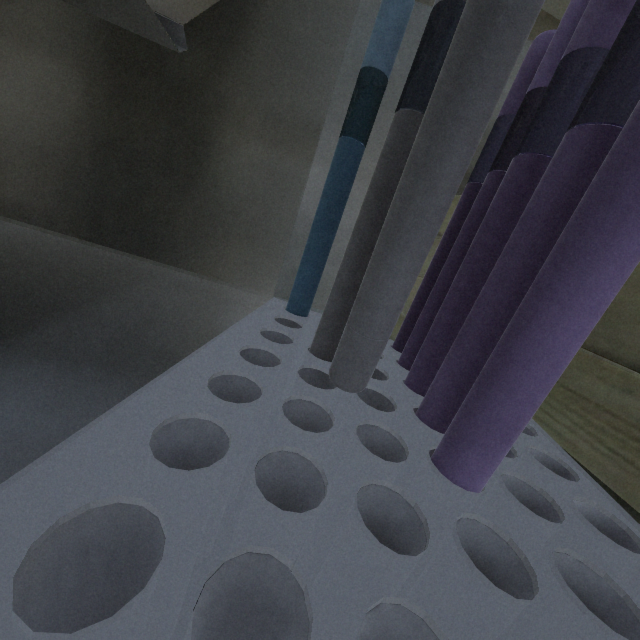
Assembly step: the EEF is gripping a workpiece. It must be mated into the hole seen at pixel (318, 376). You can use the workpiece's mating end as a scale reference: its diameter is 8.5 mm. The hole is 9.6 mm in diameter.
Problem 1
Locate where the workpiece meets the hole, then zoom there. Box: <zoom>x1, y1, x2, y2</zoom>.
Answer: <zoom>260, 240, 480, 460</zoom>
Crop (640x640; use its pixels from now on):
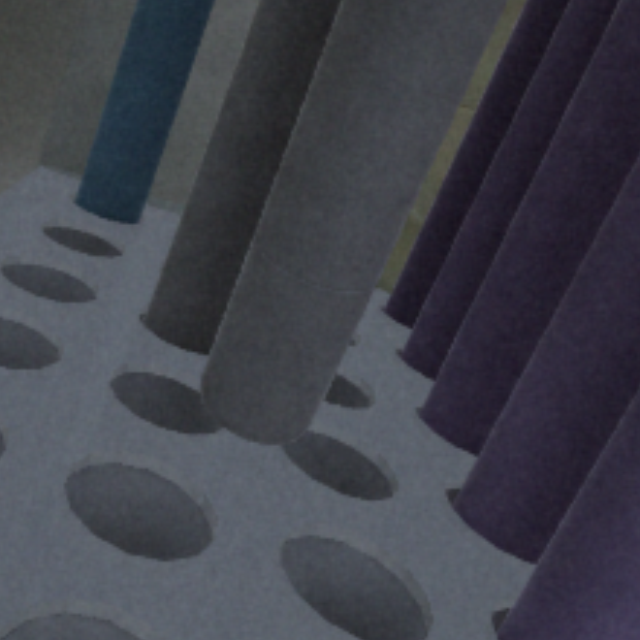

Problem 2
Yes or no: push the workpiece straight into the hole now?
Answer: No. Tilt the workpiece's back end 8° away from the camera, pivoting on its lower end. Move the workpiece 0.0060 m left and 0.0020 m away from the camera. Then guide it straight in.

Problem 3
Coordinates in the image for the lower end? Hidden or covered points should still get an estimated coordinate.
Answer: (250, 412)

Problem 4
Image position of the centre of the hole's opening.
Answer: (169, 396)

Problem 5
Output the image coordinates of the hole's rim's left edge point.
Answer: (111, 371)

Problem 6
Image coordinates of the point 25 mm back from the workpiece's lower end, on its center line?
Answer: (385, 88)

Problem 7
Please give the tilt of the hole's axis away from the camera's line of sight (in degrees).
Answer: 62°

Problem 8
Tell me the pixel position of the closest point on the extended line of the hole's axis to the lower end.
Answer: (179, 369)

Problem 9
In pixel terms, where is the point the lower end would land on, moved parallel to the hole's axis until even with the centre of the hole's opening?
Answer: (239, 439)
